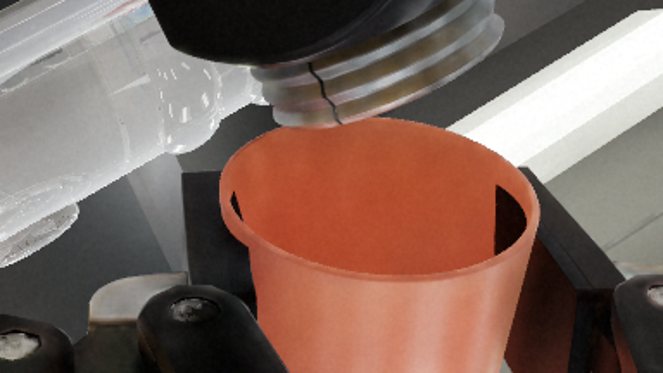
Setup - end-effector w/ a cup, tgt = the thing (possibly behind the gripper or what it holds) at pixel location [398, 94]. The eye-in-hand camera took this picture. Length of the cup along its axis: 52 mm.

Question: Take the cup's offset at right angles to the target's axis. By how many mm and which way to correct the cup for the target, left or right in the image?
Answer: 7.1 mm right
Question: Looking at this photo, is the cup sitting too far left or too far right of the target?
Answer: It's sitting too far left.
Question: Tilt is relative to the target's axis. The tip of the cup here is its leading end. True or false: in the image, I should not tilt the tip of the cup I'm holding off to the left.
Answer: False
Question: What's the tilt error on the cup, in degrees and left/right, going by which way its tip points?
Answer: 24° right
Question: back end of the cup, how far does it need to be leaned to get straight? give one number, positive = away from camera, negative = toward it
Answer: -14°
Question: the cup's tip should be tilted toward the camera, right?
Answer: no
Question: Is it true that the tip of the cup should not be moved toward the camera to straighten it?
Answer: Yes
